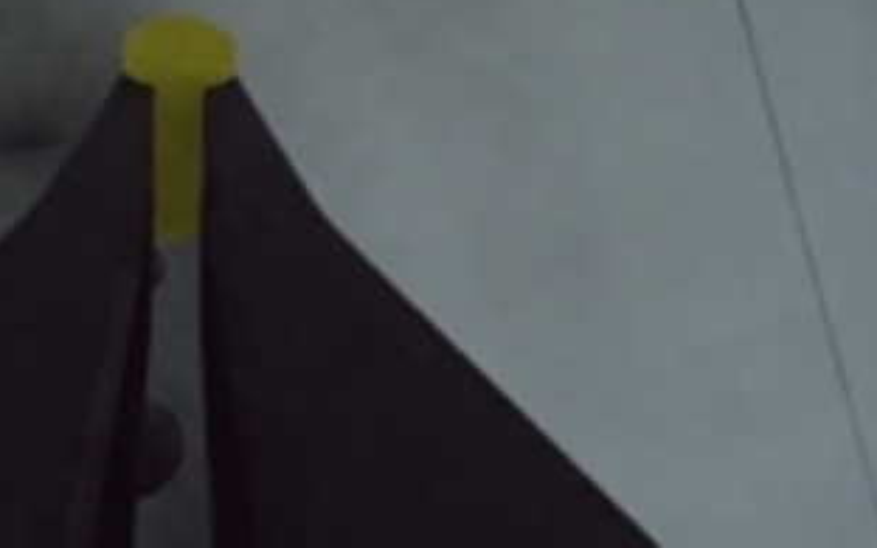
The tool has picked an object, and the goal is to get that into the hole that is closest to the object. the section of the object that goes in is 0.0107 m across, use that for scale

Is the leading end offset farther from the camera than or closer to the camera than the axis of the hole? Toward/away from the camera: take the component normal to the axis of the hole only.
Farther
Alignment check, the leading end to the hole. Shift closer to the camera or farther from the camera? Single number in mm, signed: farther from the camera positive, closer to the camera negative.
-1.0
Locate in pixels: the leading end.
(168, 231)
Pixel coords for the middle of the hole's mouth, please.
(123, 445)
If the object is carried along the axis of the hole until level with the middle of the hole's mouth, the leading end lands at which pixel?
(183, 432)
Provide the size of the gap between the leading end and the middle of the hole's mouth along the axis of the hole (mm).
29.2 mm
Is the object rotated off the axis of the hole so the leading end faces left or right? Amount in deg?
Left, 6 deg
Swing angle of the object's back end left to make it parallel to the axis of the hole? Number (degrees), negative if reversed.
6
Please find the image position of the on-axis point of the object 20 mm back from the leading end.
(178, 76)
